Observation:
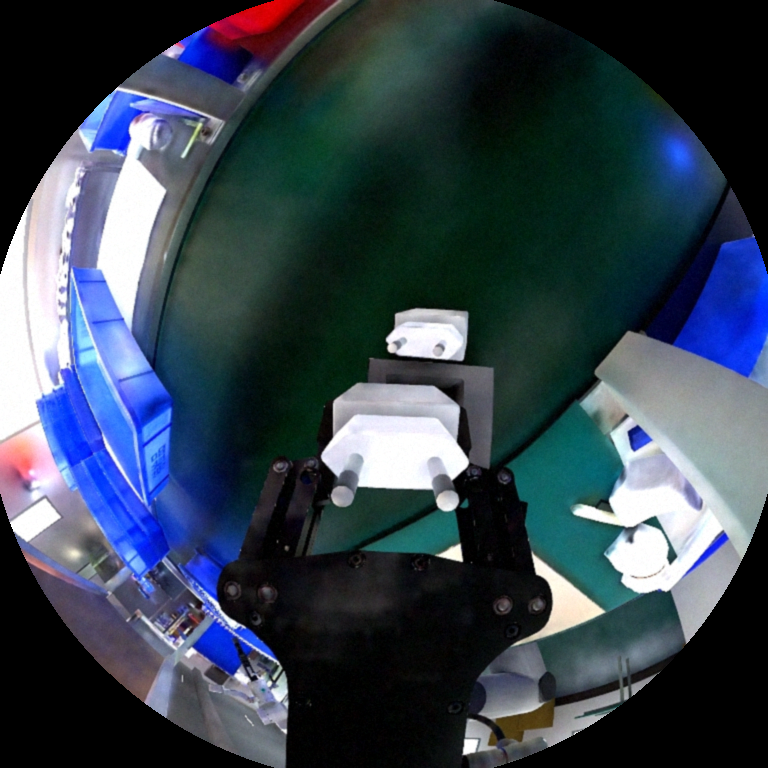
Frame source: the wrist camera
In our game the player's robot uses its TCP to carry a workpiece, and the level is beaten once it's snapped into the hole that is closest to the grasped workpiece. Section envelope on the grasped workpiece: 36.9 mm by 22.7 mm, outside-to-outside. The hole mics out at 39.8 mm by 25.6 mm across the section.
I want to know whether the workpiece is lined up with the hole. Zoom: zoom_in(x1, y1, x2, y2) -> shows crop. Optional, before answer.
zoom_in(220, 230, 590, 600)
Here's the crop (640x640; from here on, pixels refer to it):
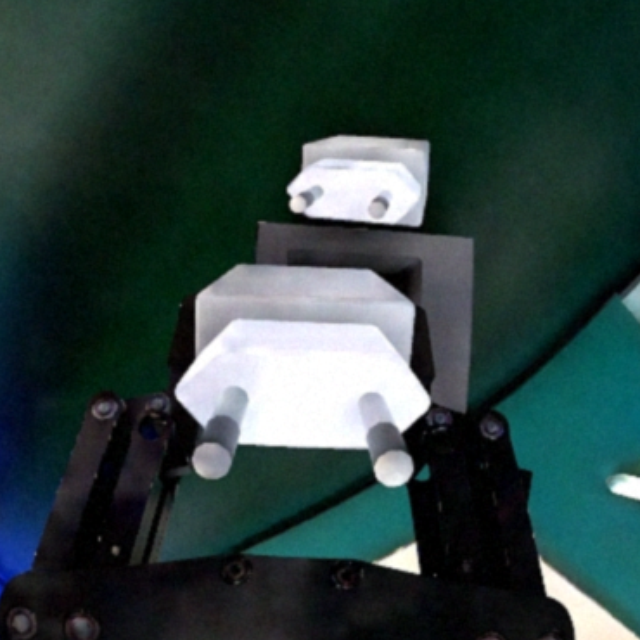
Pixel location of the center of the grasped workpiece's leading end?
(302, 308)
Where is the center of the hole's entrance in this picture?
(353, 296)
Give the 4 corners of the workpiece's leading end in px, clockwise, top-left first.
(235, 263), (373, 269), (367, 351), (233, 345)
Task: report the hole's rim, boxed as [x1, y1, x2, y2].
[280, 248, 422, 345]
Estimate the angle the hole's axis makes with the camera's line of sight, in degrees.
8
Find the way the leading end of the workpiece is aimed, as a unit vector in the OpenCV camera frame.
[0.04, -0.10, 0.99]
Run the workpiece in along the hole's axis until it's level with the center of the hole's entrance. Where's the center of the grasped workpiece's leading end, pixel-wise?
(302, 310)
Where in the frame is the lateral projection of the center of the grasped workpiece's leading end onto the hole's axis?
(356, 294)
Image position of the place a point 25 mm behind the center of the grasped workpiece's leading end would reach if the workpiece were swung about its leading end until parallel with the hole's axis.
(303, 301)
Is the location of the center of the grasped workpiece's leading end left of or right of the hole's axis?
left
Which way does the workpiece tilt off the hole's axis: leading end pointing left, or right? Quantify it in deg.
0°
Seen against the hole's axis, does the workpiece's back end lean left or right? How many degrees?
0°
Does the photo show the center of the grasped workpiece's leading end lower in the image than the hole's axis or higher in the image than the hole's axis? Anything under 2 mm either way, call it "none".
lower
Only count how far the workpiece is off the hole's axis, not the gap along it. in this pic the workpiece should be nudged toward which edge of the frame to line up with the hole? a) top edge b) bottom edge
a
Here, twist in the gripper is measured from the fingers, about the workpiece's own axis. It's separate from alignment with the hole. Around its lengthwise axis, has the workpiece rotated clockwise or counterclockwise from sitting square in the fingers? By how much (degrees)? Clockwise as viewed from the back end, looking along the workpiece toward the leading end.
0°
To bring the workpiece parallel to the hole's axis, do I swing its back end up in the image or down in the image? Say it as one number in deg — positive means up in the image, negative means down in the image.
14
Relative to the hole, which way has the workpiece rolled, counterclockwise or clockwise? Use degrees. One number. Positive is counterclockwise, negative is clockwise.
1
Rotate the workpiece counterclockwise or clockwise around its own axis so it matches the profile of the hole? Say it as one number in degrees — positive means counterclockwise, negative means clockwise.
-1
